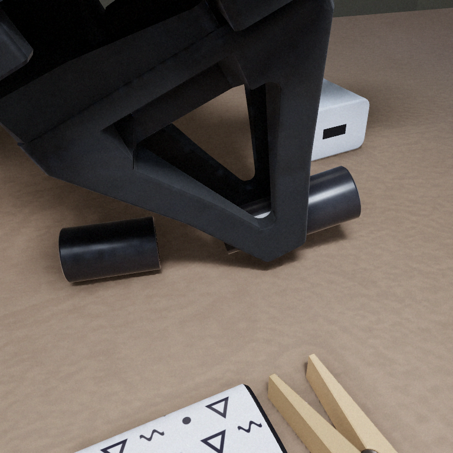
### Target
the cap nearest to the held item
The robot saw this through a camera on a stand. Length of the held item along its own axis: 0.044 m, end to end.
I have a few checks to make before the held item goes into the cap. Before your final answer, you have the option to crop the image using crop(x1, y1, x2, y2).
crop(60, 120, 330, 390)
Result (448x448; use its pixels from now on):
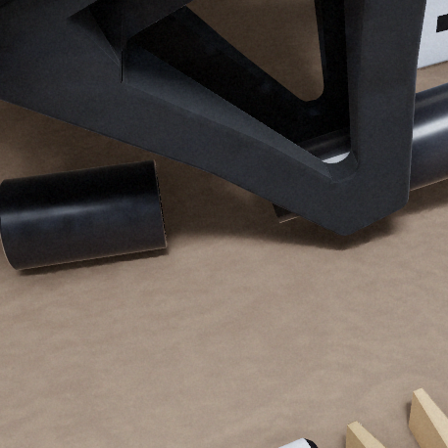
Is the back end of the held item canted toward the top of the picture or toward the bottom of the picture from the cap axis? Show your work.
Leading end at [268, 189]
30 mm back along its center line: [415, 141]
If it were straight, that would be at [416, 168]
The difference has a component of 27.1 px toward the top of the picture
At about 5.08 px/mm, that's 27.1 / 5.08 = 5.3 mm
Its back end leans asin(5.3 / 30) = 10° that way, so its leading end points toward the bottom of the picture
Answer: Up
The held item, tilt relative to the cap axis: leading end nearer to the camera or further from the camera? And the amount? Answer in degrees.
9° further
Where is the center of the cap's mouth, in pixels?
[160, 203]
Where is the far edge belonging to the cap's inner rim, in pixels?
[161, 203]
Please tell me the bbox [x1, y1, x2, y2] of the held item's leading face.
[257, 157, 279, 222]
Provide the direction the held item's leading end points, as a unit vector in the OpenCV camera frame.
[-0.95, 0.32, 0.02]
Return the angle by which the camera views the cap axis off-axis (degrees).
89
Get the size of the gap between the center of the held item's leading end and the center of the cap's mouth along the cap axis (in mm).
20.9
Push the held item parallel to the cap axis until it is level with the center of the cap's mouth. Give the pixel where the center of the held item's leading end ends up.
[160, 205]
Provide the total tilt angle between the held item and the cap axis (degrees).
14
